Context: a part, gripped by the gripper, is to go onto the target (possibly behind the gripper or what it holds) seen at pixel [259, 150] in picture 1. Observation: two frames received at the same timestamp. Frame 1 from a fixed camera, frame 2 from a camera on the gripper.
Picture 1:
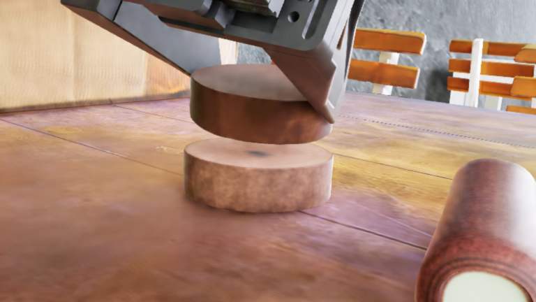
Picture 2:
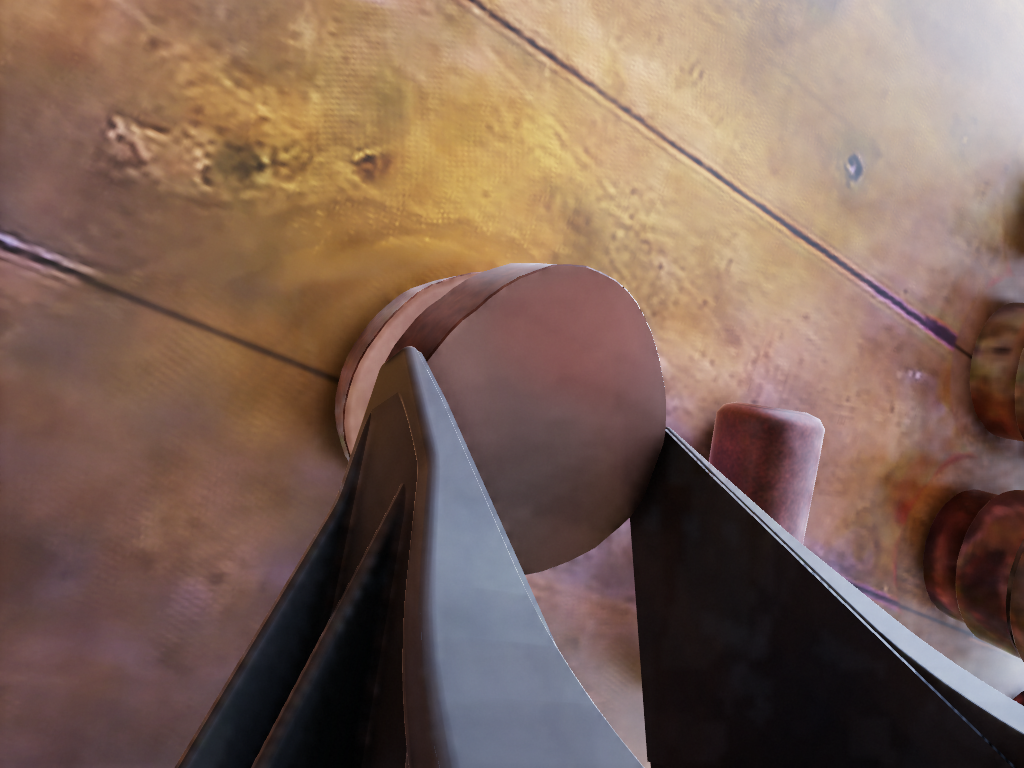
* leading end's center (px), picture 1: (262, 118)
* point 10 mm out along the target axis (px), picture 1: (260, 129)
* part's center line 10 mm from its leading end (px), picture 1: (264, 97)
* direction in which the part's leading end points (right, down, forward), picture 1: [-0.10, 0.93, 0.36]
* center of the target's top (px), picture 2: (481, 403)
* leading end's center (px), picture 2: (505, 407)
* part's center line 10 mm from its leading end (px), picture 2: (525, 419)
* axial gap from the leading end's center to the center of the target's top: 14.6 mm
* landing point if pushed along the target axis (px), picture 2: (483, 400)
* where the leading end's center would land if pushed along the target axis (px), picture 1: (260, 150)
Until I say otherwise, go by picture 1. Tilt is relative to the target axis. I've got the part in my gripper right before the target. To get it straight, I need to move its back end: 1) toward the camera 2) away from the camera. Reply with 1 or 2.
2
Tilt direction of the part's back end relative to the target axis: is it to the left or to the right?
right
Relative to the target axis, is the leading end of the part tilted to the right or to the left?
left
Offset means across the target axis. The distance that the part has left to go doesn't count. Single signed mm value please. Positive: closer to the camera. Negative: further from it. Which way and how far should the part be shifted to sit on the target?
0.7
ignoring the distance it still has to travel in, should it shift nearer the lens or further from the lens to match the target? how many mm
nearer the lens, 0.7 mm
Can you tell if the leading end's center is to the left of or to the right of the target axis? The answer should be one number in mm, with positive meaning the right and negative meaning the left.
0.5
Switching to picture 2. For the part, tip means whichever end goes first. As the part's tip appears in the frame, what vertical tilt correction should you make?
Tip tilted down
